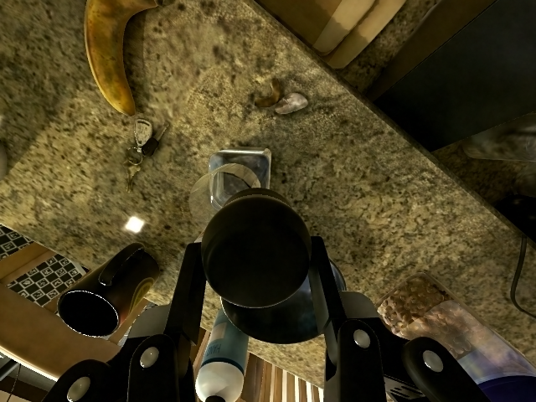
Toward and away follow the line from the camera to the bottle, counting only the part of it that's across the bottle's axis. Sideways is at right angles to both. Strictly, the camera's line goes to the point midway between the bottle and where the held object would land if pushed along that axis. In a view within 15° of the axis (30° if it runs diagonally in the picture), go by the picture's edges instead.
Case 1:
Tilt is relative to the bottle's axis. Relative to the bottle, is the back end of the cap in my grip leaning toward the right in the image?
Yes
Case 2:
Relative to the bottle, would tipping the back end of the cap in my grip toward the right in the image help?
No
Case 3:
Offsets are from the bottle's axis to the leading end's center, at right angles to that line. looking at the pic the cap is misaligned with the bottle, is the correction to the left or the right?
to the left
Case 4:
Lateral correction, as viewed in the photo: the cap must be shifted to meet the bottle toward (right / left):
Left
